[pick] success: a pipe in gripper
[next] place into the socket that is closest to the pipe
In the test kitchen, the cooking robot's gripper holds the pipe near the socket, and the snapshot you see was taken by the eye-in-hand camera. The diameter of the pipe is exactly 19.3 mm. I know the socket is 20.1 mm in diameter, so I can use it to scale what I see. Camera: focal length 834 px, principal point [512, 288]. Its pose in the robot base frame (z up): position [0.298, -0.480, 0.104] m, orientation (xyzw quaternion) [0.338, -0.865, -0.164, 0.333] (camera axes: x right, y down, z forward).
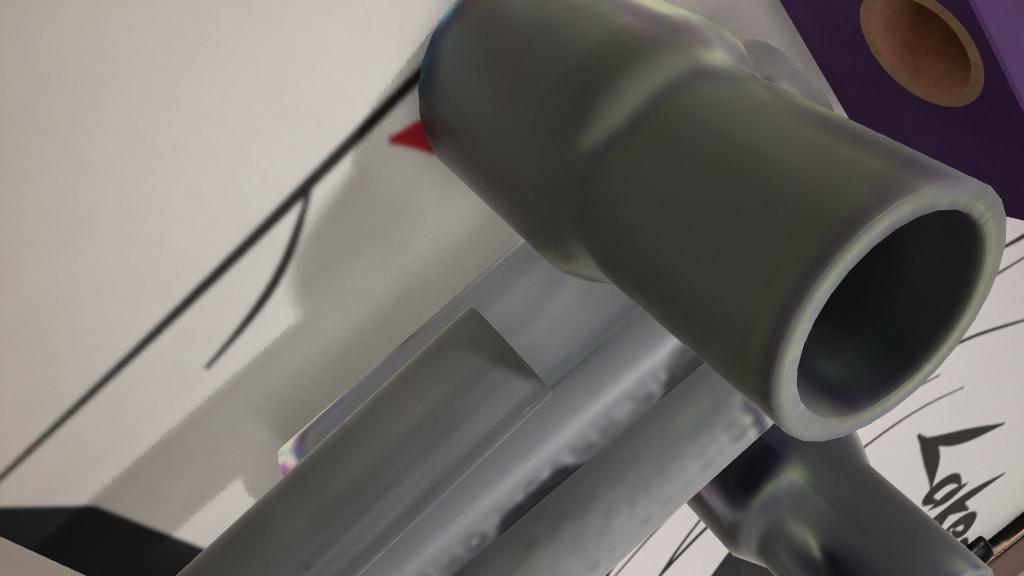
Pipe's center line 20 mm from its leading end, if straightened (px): [417, 431]
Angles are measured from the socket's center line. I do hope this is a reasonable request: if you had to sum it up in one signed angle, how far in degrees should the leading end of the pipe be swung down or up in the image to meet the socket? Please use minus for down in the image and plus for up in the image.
-2°
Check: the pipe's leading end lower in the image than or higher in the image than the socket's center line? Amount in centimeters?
0.65 cm higher
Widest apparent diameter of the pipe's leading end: 121 px
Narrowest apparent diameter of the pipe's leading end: 2 px
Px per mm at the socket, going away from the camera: 3.5
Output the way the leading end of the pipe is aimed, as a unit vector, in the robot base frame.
[-0.12, -0.99, -0.05]
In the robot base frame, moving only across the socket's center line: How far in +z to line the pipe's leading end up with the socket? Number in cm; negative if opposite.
0.23
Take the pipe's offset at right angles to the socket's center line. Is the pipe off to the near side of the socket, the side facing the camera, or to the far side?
near
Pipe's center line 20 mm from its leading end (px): [419, 434]
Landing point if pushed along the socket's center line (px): [901, 9]
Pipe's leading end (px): [512, 348]
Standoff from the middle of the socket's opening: 8.35 cm
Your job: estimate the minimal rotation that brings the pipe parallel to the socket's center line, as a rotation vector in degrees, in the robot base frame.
[-3, 0, 0]
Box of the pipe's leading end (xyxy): [471, 304, 553, 393]
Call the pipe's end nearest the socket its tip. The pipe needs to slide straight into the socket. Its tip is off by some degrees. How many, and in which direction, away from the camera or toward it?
2 degrees, away from the camera.
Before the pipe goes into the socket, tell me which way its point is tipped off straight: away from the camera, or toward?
Away
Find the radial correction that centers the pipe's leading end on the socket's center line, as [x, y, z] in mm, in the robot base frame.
[-7.1, 0.9, 2.3]
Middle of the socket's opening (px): [918, 47]
